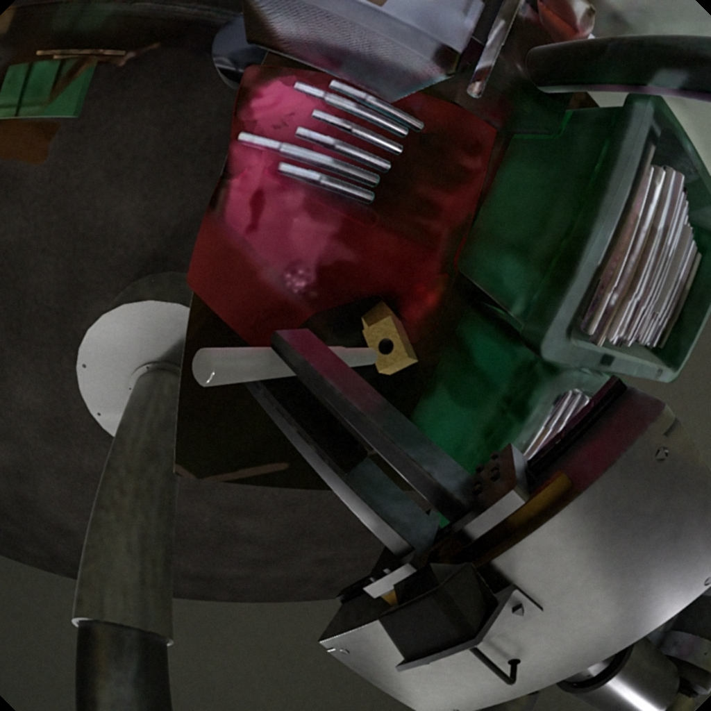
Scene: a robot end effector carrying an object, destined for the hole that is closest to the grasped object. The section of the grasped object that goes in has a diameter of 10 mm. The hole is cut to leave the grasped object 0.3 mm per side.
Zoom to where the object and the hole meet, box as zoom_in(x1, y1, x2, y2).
zoom_in(310, 310, 410, 410)
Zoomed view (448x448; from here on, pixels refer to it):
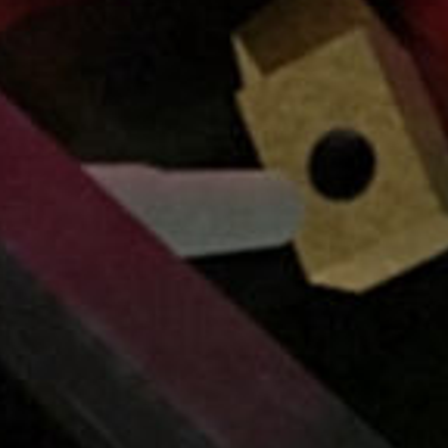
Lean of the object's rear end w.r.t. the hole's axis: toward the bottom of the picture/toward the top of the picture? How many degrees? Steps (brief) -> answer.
Leading end at (274, 208)
30 mm back along its center line: (170, 215)
If it were straight, that would be at (170, 177)
The difference has a component of 35.3 px toward the bottom of the picture
At about 8.54 px/mm, that's 35.3 / 8.54 = 4.1 mm
Its rear end leans asin(4.1 / 30) = 8° that way, so its leading end points toward the top of the picture
Final answer: 8° down
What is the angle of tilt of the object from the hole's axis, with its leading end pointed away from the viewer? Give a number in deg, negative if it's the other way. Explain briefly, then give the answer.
Leading end at (274, 208)
30 mm back along its center line: (170, 215)
If it were straight, that would be at (170, 177)
The difference has a component of 11.5 px toward the viewer
At about 7.49 px/mm, that's 11.5 / 7.49 = 1.5 mm
Its rear end leans asin(1.5 / 30) = 3° that way, so its leading end points away from the viewer
Final answer: +3
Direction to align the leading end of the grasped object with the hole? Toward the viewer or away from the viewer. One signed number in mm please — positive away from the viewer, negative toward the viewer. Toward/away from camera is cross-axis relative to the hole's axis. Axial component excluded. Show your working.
Leading end at (274, 208), hole at (341, 165)
Gap along the axis ≈ 25.9 mm
Pushed straight in, it lands at (344, 228)
Its miss has a component of 23.6 px toward the viewer
Scale that way ≈ 6.12 px/mm
Offset = 23.6 / 6.12 = 3.9 mm
Final answer: +3.9
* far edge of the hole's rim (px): (311, 155)
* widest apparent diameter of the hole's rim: 70 px
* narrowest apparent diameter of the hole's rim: 63 px
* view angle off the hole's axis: 23°
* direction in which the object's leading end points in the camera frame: [0.44, -0.03, 0.90]
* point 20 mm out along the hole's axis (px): (288, 144)
